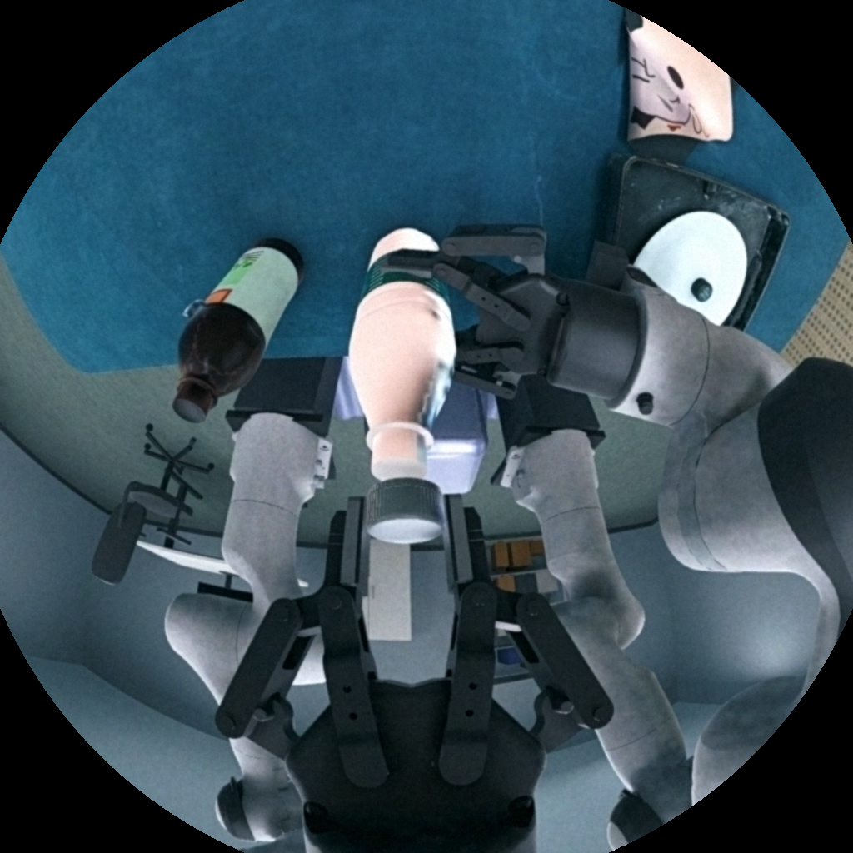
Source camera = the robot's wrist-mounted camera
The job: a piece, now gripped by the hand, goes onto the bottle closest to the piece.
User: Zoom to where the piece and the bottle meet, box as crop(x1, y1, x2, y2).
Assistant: crop(360, 430, 480, 550)
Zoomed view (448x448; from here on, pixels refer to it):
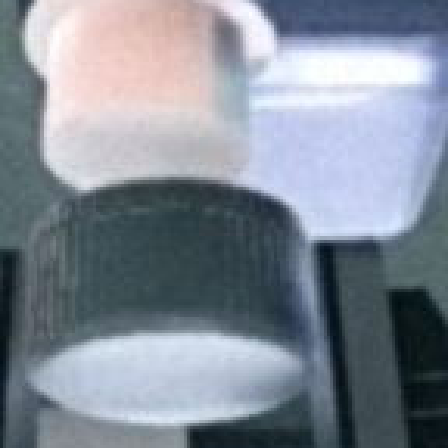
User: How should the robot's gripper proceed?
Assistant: Swing the piece's tail end 3 degrees further from the camera, pivoting on its leading end. Shift the piece 2.8 mm to the left. Then push it straight on.
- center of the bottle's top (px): (146, 157)
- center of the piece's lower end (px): (169, 244)
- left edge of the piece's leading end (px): (30, 243)
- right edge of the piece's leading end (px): (309, 242)
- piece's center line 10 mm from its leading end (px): (171, 323)
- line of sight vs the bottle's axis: 63 degrees
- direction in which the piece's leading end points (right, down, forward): [-0.05, -0.78, 0.62]
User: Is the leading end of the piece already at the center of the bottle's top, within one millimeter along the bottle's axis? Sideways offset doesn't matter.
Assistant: no
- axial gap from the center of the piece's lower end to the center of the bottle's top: 11.6 mm
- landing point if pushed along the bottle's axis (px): (170, 155)
